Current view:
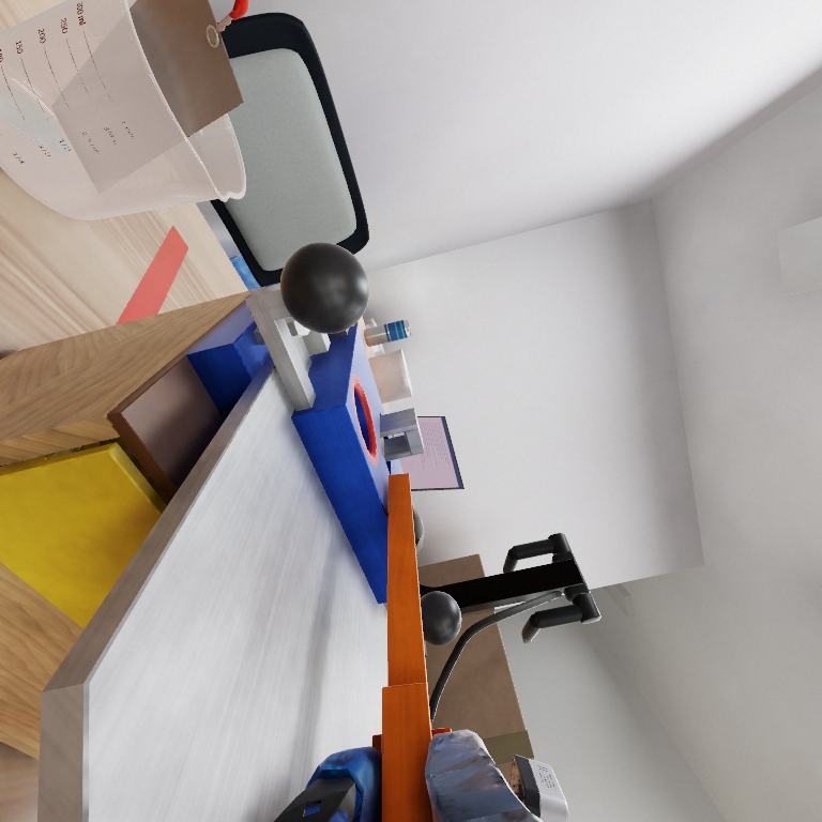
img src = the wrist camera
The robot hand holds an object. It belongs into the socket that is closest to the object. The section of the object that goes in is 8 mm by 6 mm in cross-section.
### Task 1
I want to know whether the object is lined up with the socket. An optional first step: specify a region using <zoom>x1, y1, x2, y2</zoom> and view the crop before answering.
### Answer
<zoom>330, 410, 460, 540</zoom>
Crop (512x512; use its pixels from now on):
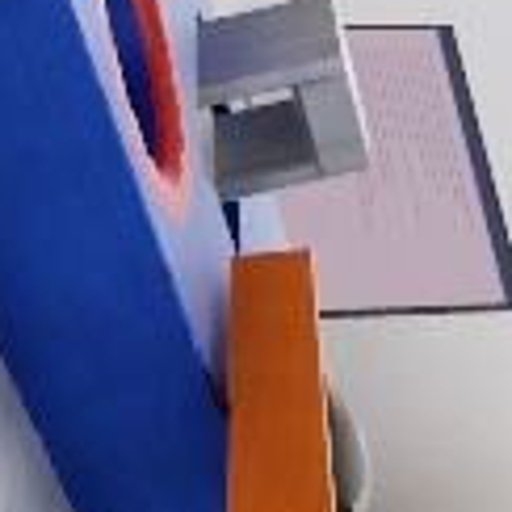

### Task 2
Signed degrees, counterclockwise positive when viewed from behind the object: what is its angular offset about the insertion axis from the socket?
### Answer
-9

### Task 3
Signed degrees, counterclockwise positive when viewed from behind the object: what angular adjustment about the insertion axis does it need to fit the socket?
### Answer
+9

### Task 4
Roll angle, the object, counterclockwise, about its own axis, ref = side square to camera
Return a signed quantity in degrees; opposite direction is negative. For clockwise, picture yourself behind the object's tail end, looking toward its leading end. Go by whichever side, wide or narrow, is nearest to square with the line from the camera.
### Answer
3

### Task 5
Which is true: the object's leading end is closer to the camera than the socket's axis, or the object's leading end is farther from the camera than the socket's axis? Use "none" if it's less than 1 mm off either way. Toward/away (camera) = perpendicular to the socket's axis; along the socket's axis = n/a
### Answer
none
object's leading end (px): (273, 269)
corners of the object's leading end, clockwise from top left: (229, 252), (312, 245), (315, 286), (234, 293)
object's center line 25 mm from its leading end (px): (282, 467)
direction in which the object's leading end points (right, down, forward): [-0.06, -0.50, 0.86]
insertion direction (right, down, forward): [-0.08, -0.50, 0.86]
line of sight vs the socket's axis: 35 deg
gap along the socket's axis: 22.7 mm
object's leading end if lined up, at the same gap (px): (260, 271)
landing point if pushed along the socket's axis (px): (263, 134)
